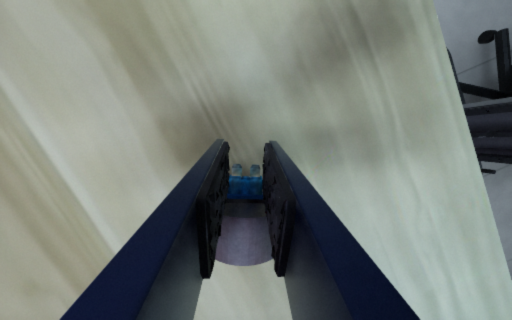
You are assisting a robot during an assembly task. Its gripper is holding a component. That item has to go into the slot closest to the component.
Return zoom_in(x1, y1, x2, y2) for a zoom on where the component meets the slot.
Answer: zoom_in(220, 130, 320, 230)
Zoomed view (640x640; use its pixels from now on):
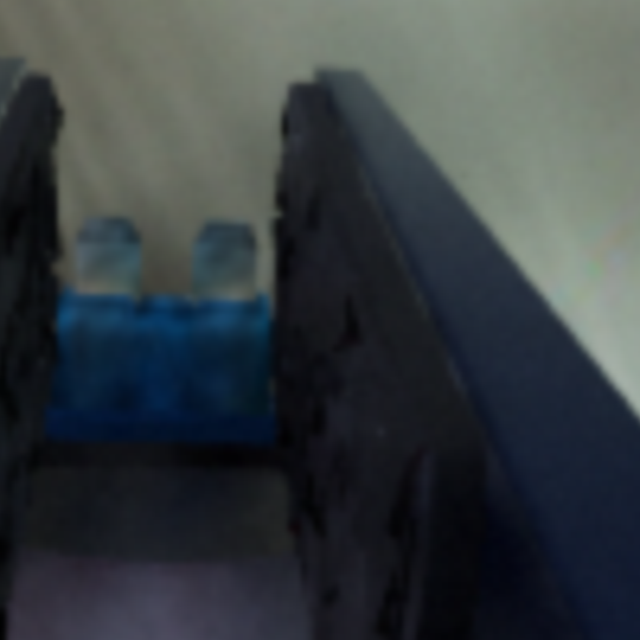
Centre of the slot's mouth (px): (163, 444)
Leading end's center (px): (161, 424)
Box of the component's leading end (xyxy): [44, 404, 275, 446]
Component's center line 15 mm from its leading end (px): (166, 264)
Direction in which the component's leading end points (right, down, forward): [-0.05, 0.93, 0.36]
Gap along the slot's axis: 1.7 mm
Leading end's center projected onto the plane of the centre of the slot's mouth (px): (161, 444)
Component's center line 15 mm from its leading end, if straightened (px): (167, 250)
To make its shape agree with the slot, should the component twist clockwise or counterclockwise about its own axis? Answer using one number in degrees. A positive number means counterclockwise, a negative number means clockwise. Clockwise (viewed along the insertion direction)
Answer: 2
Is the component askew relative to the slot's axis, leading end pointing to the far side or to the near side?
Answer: Far side
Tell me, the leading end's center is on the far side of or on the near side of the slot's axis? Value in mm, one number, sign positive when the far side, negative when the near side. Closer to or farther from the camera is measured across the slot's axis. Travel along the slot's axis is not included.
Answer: -0.1
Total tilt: 14 degrees
